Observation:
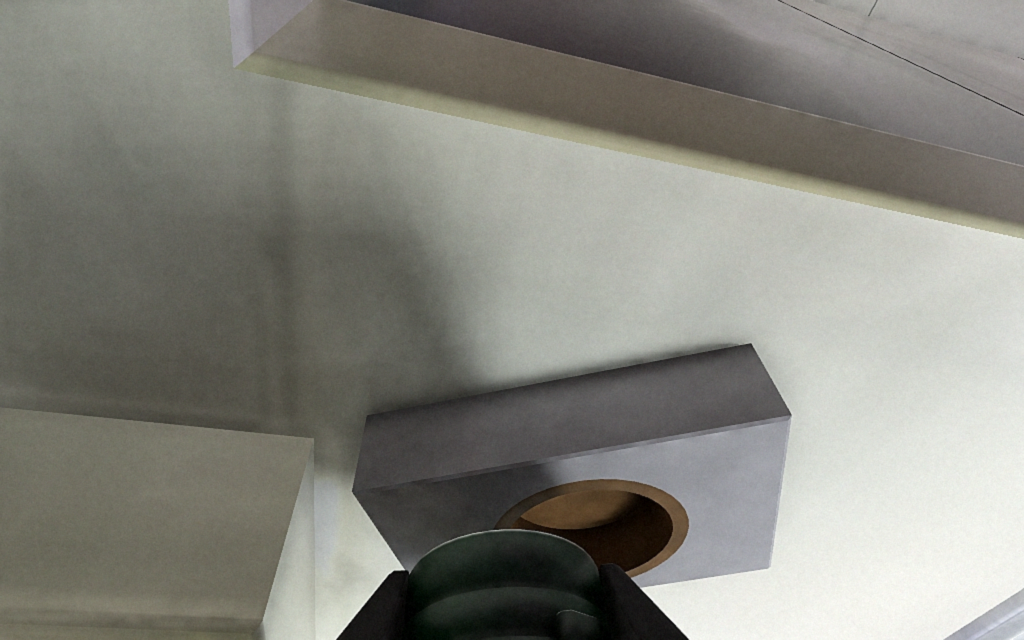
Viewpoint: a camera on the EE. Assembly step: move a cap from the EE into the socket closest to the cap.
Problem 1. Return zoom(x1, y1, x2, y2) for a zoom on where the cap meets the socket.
zoom(220, 100, 760, 640)
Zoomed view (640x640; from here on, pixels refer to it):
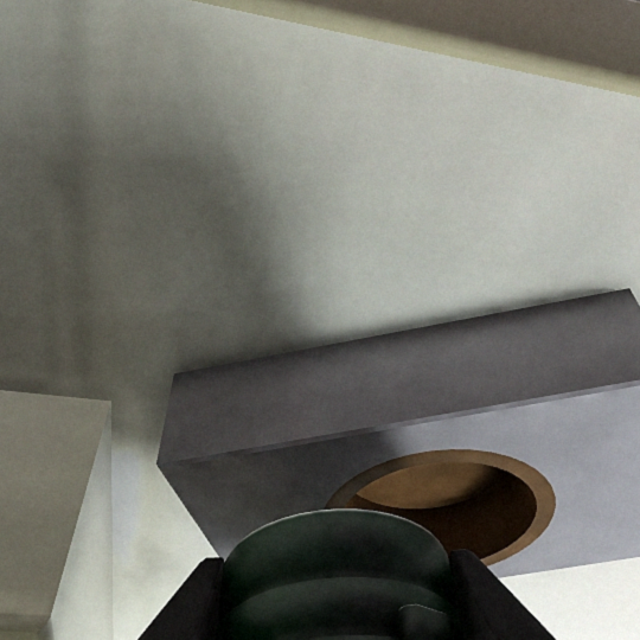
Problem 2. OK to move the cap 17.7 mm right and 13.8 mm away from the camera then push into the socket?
Yes. It's already straight, so go ahead.
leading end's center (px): (335, 569)
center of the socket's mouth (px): (437, 520)
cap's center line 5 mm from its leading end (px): (337, 603)
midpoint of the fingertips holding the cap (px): (338, 585)
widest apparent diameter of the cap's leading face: 226 px
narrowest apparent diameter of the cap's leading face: 113 px
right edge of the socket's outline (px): (536, 510)
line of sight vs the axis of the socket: 60°
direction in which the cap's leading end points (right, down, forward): [-0.05, -0.62, 0.78]
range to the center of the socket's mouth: 13.3 cm
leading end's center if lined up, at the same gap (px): (451, 600)
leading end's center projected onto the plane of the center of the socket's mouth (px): (332, 486)
